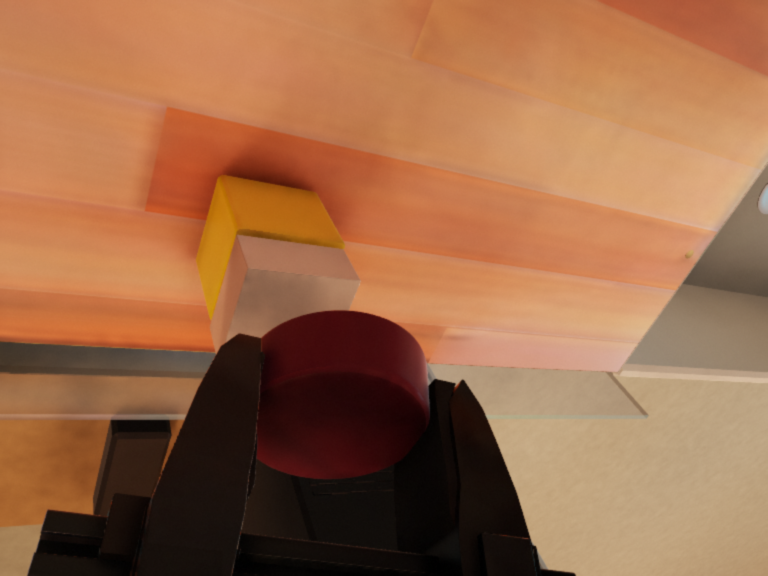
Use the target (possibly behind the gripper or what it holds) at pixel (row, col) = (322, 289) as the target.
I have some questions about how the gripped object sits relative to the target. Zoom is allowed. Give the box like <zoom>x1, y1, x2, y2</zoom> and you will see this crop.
<zoom>150, 120, 500, 470</zoom>
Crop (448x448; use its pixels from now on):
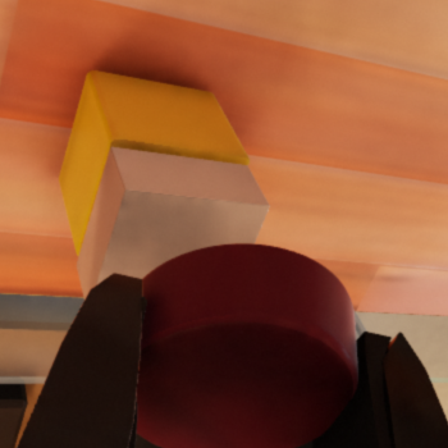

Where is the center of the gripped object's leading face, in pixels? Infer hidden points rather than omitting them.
(239, 319)

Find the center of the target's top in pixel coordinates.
(178, 259)

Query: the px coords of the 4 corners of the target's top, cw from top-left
(124, 188), (272, 205), (224, 319), (85, 313)

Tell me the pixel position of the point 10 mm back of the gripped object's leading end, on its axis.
(240, 365)

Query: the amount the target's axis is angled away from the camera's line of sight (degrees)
42°

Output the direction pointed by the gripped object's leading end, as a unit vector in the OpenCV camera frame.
[-0.07, -0.69, 0.72]

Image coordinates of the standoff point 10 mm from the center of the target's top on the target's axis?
(192, 293)

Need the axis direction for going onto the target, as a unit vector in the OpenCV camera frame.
[-0.34, -0.59, 0.73]

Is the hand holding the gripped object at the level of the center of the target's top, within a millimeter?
no

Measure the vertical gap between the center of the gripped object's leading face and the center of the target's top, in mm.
19.0 mm

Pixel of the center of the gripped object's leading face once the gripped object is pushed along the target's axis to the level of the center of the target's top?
(210, 253)

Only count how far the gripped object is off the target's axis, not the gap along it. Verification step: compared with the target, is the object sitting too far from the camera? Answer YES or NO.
YES

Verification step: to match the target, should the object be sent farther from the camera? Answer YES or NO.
NO

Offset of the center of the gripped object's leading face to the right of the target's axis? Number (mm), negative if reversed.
6.1

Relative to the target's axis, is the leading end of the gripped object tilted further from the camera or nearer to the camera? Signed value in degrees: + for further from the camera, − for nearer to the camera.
-1
